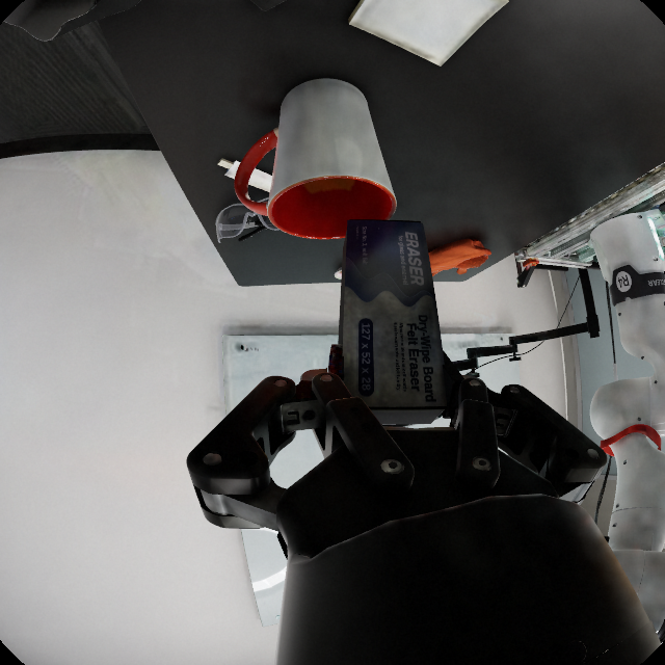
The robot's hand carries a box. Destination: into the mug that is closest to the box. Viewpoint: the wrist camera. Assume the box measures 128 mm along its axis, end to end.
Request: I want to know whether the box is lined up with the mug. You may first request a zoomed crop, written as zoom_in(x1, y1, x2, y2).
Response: zoom_in(180, 170, 510, 500)
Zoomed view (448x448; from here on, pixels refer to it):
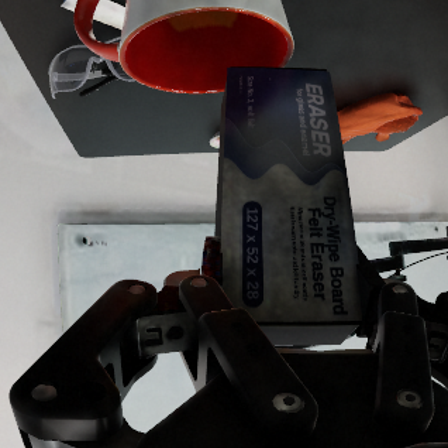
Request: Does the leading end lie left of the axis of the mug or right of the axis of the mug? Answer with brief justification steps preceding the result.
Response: Leading end at (272, 87), mug at (206, 58)
Gap along the axis ≈ 14.7 mm
Pushed straight in, it lands at (269, 62)
Its miss has a component of 61.9 px right
Scale that way ≈ 1.92 px/mm
Offset = 61.9 / 1.92 = 32.2 mm
Answer: right
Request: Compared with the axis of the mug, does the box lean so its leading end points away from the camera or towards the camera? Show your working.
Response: If it were straight, the box would be seen about 66° from end-on
It's seen about 42° from end-on
Its back end leans 66 - 42 = 24° towards the camera, so its leading end points away from the camera
Answer: away
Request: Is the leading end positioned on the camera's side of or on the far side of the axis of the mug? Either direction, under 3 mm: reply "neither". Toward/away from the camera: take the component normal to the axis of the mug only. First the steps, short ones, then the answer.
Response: Leading end at (272, 87), mug at (206, 58)
Gap along the axis ≈ 14.7 mm
Pushed straight in, it lands at (269, 62)
Its miss has a component of 10.2 px away from the camera
Scale that way ≈ 0.9 px/mm
Offset = 10.2 / 0.9 = 11.3 mm
Answer: far side
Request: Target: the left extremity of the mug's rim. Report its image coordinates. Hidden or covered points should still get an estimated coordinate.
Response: (127, 69)
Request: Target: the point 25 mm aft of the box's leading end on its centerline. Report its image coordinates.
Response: (276, 121)
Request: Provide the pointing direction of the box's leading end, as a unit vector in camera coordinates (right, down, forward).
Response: [0.02, -0.86, 0.51]
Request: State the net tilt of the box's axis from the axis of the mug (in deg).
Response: 24
